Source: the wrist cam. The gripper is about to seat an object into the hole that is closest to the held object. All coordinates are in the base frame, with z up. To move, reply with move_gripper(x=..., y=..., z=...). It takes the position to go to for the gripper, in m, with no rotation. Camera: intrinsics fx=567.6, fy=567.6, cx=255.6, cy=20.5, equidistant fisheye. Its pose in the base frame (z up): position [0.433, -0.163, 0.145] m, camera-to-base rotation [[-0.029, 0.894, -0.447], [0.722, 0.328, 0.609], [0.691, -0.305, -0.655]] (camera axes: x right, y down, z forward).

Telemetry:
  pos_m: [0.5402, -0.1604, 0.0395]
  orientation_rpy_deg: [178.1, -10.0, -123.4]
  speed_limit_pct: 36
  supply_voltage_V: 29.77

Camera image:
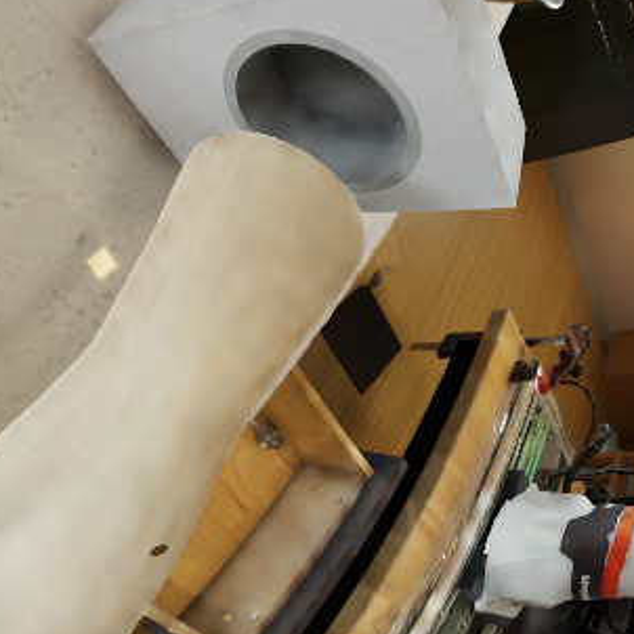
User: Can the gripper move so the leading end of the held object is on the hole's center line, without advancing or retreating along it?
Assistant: move_gripper(x=0.5388, y=-0.1627, z=0.0429)
